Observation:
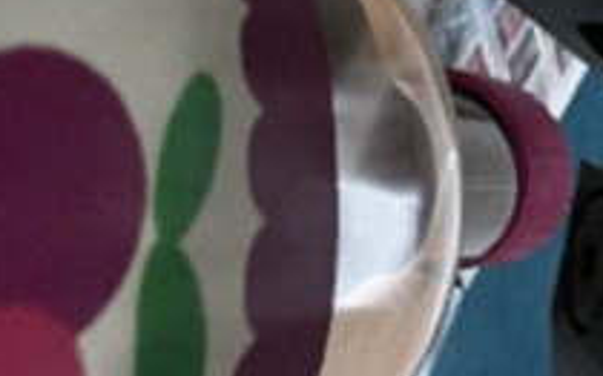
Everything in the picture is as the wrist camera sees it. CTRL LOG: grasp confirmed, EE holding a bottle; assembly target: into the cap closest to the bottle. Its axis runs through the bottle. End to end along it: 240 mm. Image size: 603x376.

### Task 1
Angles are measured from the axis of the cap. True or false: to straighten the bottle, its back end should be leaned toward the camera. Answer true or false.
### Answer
false

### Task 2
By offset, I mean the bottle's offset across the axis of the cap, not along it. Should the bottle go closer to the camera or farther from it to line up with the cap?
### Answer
Farther

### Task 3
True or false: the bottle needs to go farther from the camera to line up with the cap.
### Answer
True
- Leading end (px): (435, 177)
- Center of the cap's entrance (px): (434, 165)
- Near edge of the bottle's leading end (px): (517, 178)
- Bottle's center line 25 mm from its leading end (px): (350, 177)
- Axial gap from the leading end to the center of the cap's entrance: 4.1 mm
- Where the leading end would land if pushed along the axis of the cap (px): (448, 177)
